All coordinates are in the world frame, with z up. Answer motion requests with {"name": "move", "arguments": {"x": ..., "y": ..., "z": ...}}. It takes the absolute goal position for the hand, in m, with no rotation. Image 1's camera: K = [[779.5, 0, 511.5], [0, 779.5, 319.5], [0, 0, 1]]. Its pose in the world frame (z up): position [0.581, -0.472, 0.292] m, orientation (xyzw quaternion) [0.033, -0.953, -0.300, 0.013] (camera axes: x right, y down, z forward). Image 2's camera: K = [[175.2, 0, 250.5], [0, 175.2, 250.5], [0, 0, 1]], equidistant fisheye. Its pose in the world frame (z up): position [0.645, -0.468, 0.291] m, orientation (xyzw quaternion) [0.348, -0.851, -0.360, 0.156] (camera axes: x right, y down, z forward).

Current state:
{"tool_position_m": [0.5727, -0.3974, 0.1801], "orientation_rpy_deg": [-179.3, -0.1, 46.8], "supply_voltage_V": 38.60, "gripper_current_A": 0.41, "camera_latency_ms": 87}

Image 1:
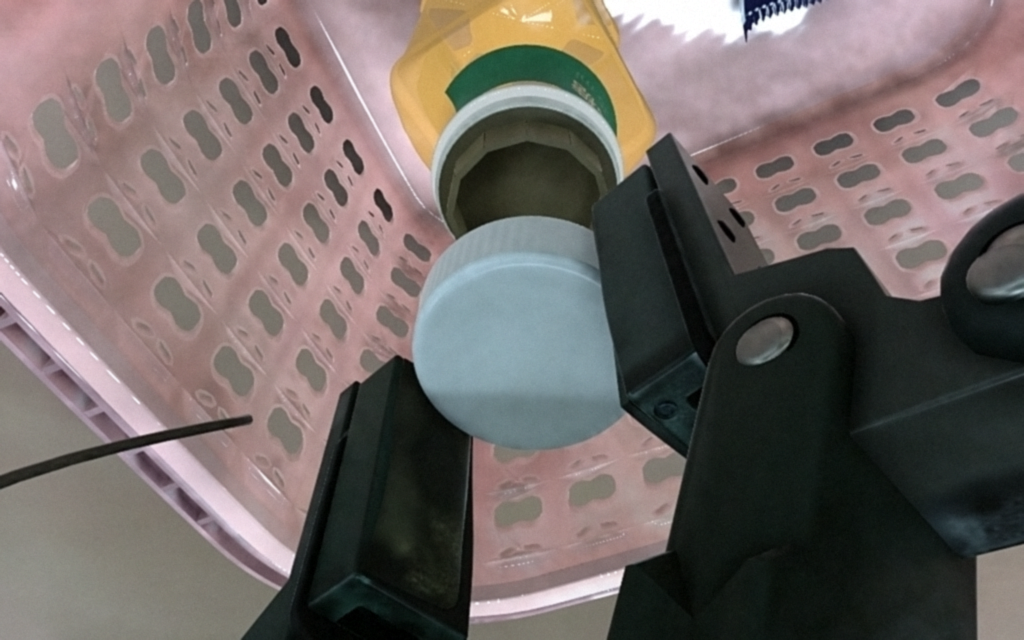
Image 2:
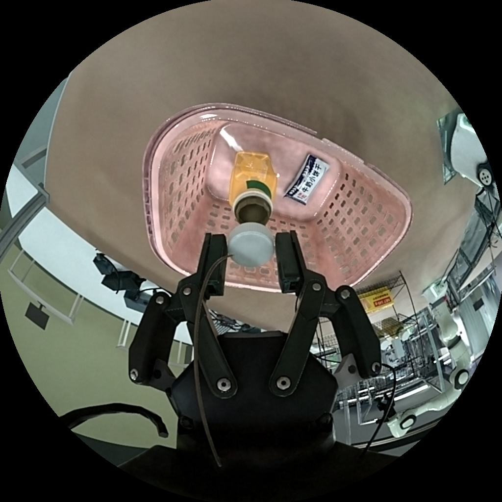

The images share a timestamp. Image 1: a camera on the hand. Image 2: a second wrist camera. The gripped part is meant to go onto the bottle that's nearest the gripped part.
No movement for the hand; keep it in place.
{"name": "move", "arguments": {"x": 0.5727, "y": -0.3974, "z": 0.1801}}
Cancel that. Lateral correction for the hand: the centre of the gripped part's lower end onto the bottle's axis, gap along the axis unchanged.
{"name": "move", "arguments": {"x": 0.5730, "y": -0.4013, "z": 0.1801}}
